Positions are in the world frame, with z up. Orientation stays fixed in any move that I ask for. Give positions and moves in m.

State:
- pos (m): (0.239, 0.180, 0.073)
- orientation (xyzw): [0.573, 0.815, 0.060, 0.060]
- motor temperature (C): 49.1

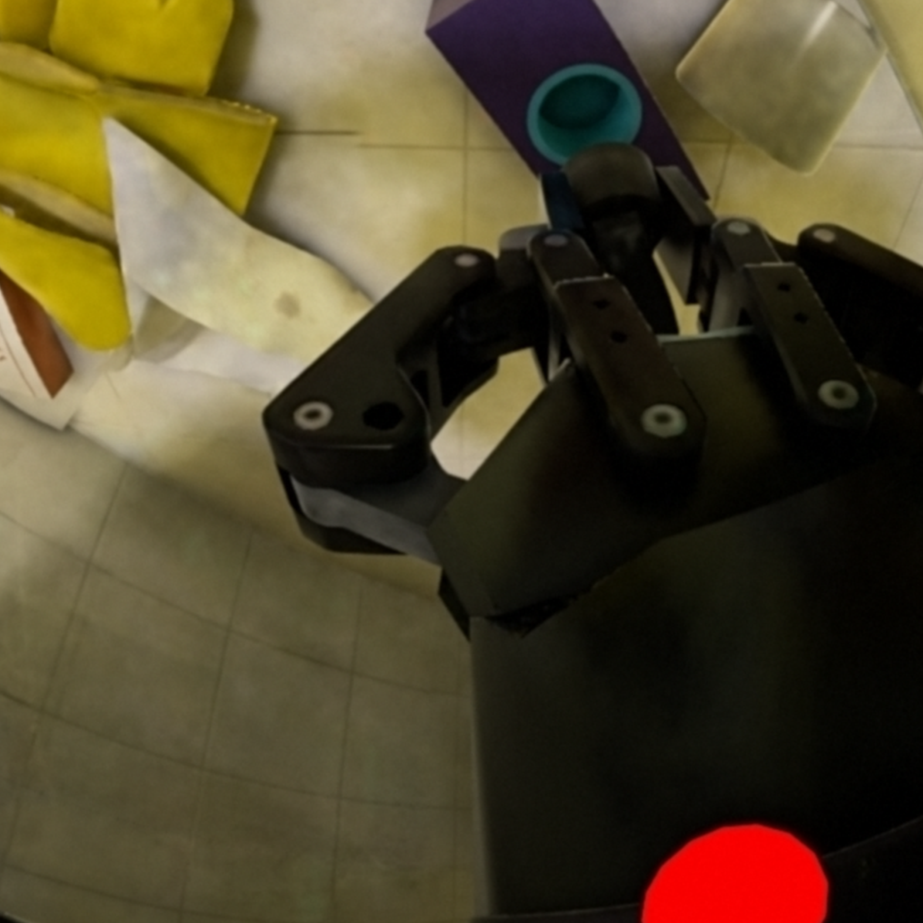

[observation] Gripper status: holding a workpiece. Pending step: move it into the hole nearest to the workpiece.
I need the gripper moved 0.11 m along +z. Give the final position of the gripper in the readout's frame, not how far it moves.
(0.239, 0.180, 0.183)
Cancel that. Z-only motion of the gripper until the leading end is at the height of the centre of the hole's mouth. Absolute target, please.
(0.239, 0.180, 0.045)
